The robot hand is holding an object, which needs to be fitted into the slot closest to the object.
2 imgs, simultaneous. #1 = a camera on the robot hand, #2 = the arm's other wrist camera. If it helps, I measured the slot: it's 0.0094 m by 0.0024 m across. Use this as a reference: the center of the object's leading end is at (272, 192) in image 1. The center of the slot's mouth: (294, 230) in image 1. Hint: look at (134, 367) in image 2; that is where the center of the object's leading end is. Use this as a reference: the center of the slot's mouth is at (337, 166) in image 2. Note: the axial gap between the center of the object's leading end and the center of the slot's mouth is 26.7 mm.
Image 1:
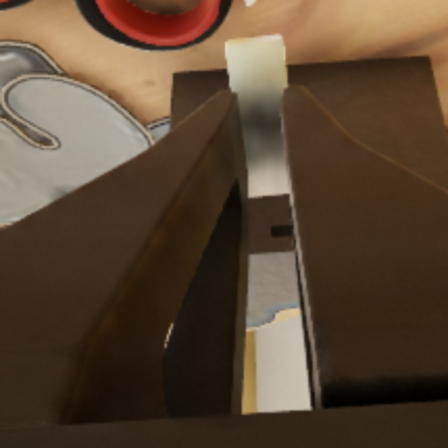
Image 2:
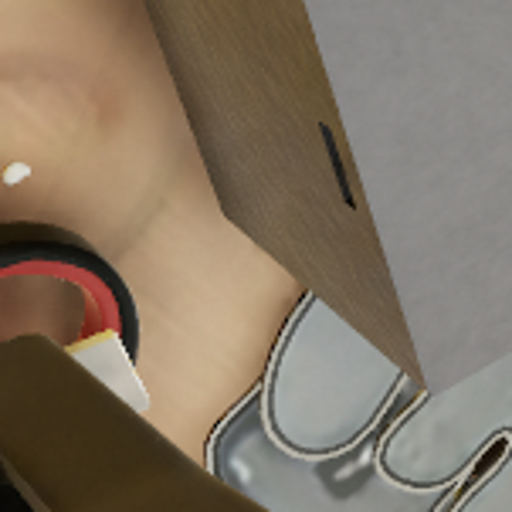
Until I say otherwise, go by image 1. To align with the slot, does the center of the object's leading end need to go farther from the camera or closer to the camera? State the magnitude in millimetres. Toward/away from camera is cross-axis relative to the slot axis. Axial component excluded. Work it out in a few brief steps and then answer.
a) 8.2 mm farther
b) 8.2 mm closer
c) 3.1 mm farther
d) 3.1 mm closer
Image 1: leading end at (272, 192), slot at (294, 230)
Image 2: leading end at (134, 367), slot at (337, 166)
Let g be the gap along the axis, d the offset away from image 1's camera, and s the offset to the right in image 1
s ≈ -3.4 mm
In image 1 it looks 6.2 mm out along the axis: 0.5 g + 0.87 d + 0.02 s = 6.2
In image 2 it looks 23.8 mm out along the axis: 0.95 g + 0.27 d - 0.15 s = 23.8
Solving: g = 26.9 mm, d = -8.2 mm
So: a
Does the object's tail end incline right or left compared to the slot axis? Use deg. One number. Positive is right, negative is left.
-1
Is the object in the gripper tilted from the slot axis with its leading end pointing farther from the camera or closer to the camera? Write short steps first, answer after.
If it were straight, the object would be seen about 33° from end-on
It's seen about 46° from end-on
Its tail end leans 46 - 33 = 13° farther from the camera, so its leading end points closer to the camera
So: closer
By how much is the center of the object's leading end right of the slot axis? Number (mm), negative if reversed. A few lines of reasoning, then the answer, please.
Leading end at (272, 192), slot at (294, 230)
Gap along the axis ≈ 26.7 mm
Pushed straight in, it lands at (280, 270)
Its miss has a component of 17.4 px left
Scale that way ≈ 5.2 px/mm
Offset = 17.4 / 5.2 = 3.3 mm
So: -3.3
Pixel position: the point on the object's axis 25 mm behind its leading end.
(256, 67)
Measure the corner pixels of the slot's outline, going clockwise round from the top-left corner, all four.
(270, 226), (318, 223), (319, 234), (271, 237)
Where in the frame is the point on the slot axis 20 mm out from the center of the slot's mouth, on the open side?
(290, 172)
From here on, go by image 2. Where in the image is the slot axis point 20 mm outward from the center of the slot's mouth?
(153, 265)
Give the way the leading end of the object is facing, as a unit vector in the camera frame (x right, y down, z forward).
[0.92, -0.39, -0.05]
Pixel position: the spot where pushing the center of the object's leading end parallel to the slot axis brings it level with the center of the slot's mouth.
(391, 225)
